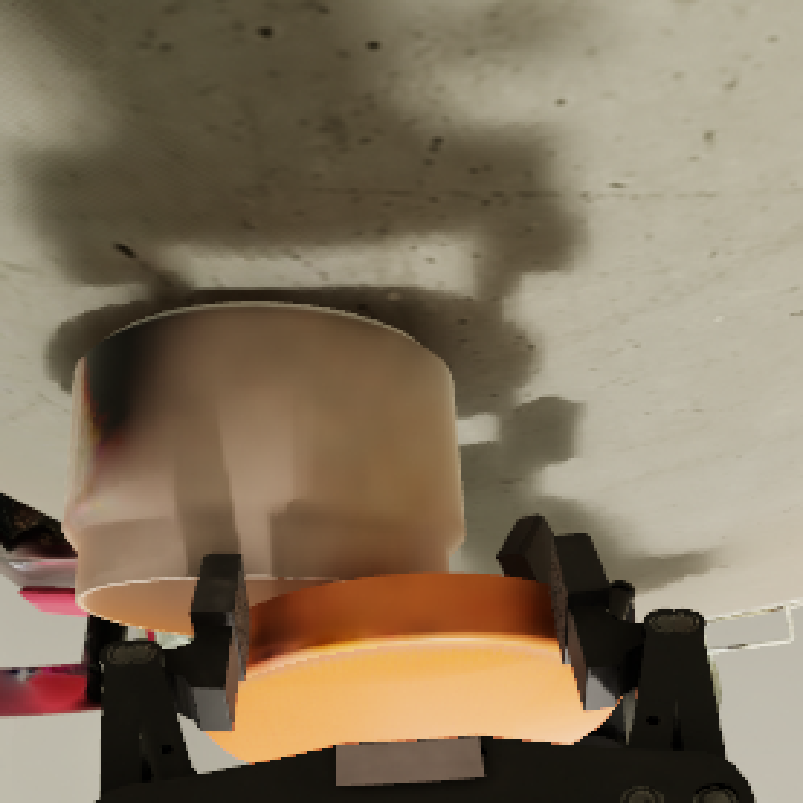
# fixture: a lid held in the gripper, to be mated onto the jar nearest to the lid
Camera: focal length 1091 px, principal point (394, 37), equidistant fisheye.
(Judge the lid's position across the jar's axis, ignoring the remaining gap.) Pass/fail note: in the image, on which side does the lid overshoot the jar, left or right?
Right

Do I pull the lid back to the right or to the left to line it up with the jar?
left

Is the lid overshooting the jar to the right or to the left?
right

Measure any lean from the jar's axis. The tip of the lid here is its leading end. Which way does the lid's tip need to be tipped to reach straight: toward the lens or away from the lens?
Toward the lens, by 16°.

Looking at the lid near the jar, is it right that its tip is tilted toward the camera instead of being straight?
No

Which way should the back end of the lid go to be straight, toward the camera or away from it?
Away from the camera, by 16°.
